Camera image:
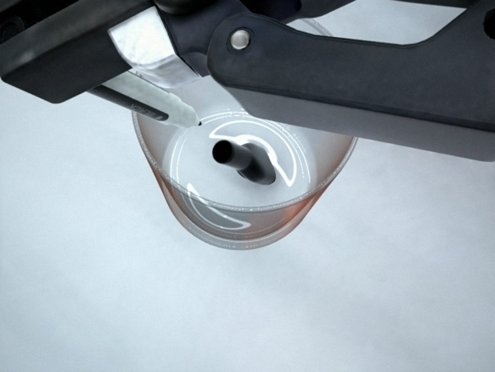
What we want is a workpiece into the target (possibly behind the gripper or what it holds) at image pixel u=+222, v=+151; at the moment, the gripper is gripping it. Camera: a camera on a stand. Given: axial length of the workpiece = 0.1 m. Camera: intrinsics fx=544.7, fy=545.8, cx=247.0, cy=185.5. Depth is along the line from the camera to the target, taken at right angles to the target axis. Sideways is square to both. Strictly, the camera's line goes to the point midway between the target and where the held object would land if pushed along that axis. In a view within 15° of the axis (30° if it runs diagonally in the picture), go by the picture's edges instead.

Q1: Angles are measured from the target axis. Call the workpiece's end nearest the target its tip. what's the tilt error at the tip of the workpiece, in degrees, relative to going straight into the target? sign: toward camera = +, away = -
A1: -4°

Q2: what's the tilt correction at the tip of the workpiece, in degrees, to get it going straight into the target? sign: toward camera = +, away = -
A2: +4°

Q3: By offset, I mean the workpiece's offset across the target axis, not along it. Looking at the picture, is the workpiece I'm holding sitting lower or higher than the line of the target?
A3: higher

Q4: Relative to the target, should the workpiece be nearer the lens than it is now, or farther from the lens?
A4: Nearer

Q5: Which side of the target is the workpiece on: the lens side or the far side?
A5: the far side
